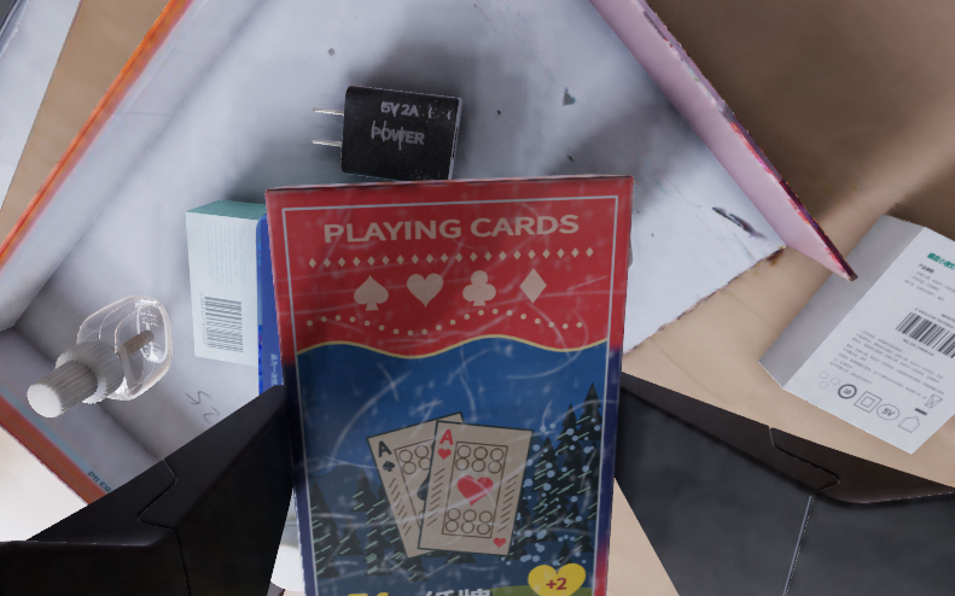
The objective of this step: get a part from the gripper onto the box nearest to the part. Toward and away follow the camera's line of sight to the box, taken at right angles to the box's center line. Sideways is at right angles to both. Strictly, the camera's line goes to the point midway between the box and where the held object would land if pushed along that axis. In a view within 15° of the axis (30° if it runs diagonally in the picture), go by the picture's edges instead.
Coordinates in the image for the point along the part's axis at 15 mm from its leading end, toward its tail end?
(451, 428)
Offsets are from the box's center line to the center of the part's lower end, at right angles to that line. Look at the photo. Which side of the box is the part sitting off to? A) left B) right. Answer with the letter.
B
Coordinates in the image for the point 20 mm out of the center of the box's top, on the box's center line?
(310, 356)
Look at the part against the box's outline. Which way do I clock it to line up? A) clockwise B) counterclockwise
A
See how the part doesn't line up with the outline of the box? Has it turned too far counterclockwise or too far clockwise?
counterclockwise
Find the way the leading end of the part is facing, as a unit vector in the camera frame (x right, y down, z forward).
[-0.04, -0.25, 0.97]
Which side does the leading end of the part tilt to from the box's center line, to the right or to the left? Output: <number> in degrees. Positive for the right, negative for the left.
-8.3
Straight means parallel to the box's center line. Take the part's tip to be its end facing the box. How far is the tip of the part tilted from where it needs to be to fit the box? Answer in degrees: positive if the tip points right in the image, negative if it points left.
-8.3°
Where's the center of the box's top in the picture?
(327, 334)
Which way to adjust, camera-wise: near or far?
Far.
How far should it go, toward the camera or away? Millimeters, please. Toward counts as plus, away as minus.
-48.0 mm
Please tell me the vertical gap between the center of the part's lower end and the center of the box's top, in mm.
85.7 mm
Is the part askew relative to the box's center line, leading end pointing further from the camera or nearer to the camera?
Further
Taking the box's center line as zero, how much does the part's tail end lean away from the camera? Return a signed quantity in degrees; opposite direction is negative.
-11.1
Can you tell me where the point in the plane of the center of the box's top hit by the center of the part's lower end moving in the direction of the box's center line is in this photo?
(469, 277)
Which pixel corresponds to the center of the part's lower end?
(442, 395)
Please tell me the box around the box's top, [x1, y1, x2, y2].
[253, 209, 412, 446]
